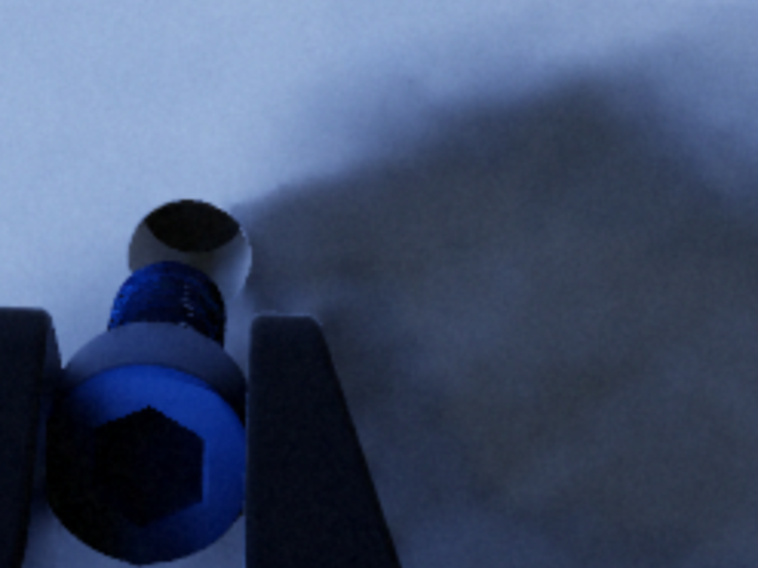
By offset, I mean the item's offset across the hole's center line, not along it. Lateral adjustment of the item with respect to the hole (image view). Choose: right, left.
Right
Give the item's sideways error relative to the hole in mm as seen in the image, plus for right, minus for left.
-1.1 mm
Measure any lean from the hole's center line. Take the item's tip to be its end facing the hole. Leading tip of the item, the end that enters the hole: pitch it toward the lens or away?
Toward the lens
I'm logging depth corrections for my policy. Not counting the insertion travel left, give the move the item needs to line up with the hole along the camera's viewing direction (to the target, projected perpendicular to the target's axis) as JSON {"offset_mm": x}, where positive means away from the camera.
{"offset_mm": -1.2}
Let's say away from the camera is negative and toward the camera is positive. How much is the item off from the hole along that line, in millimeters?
-1.2 mm
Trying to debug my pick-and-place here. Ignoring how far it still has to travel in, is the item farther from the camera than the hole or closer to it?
Farther
